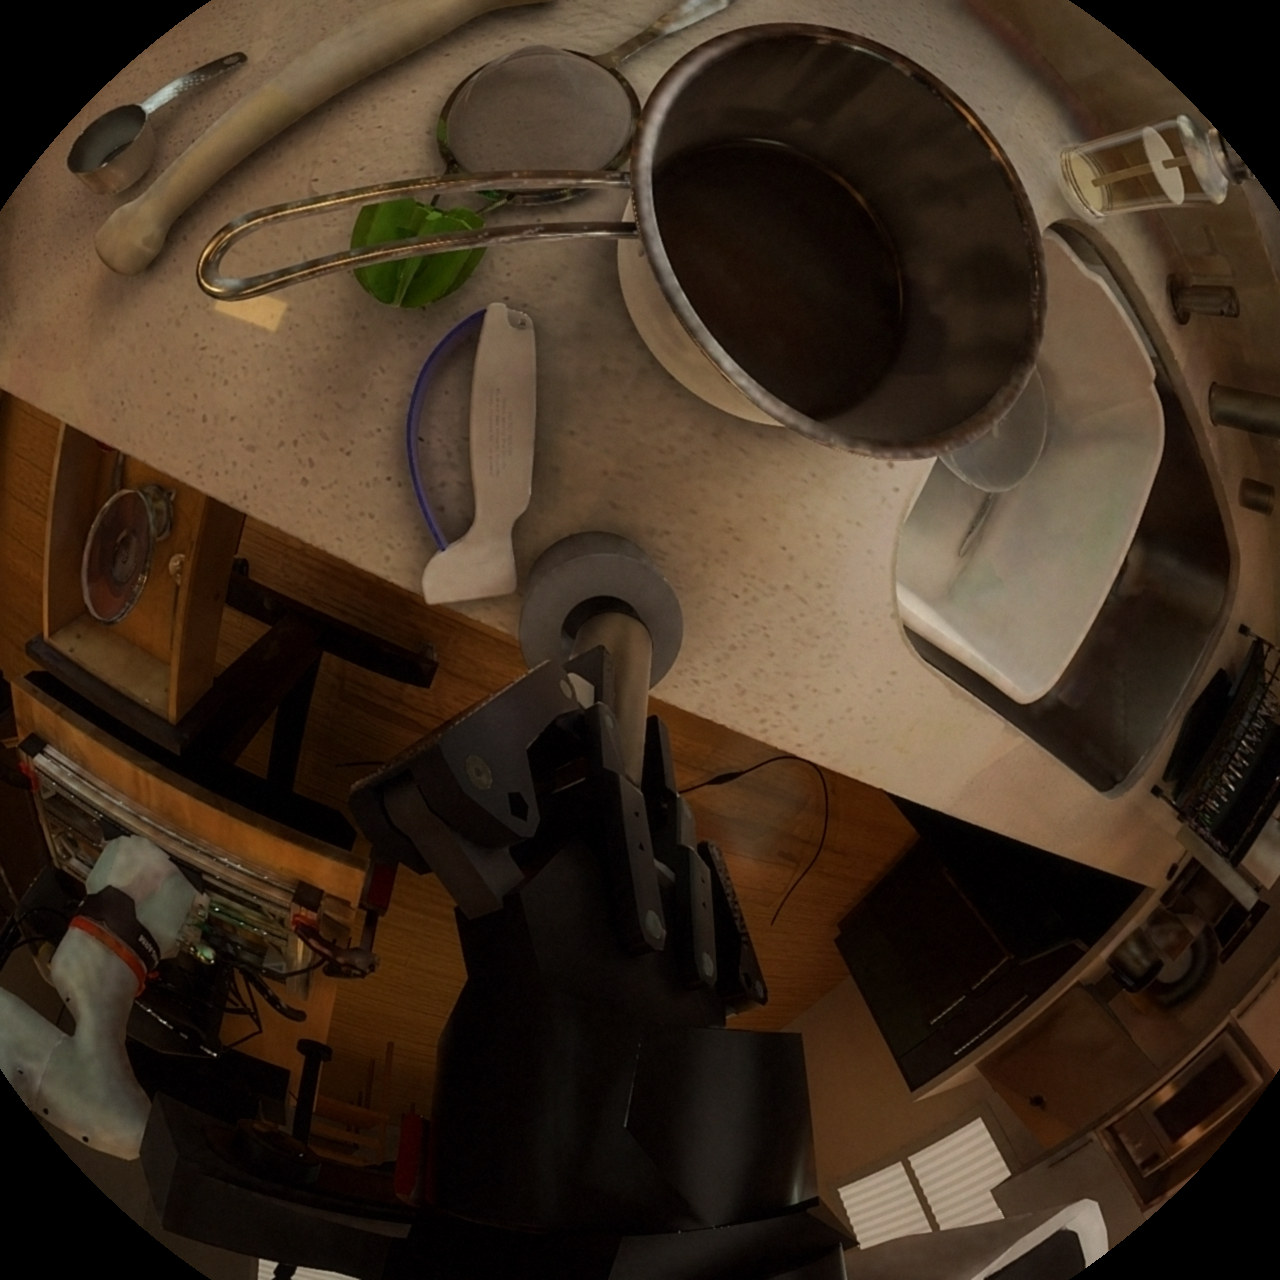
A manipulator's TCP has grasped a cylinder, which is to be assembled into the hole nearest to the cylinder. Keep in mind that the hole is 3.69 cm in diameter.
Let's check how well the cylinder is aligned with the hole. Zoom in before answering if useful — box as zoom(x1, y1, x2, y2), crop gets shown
zoom(520, 510, 710, 700)
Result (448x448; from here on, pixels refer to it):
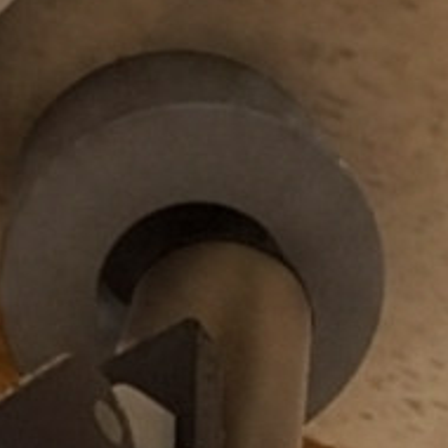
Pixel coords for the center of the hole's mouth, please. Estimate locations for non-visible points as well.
[193, 295]
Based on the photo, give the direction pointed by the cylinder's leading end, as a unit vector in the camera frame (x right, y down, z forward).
[0.07, -0.58, 0.81]
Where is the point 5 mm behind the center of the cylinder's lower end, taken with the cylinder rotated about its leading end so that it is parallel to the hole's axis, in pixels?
[225, 323]
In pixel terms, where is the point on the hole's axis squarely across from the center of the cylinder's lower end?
[200, 319]
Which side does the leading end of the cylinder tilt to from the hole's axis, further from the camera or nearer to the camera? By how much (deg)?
8.8° nearer
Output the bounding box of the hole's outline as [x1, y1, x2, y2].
[96, 201, 290, 383]
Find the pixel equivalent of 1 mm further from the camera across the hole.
4.9
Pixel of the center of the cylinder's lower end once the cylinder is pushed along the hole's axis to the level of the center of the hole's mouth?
[214, 287]
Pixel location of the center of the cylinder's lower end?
[222, 311]
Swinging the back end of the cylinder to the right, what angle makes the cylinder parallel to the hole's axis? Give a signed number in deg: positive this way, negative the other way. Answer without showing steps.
15.3
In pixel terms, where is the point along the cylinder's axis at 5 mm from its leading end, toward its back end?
[219, 328]
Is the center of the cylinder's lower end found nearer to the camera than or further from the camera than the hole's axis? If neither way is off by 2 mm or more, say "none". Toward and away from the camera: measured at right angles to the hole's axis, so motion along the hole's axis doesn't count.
none
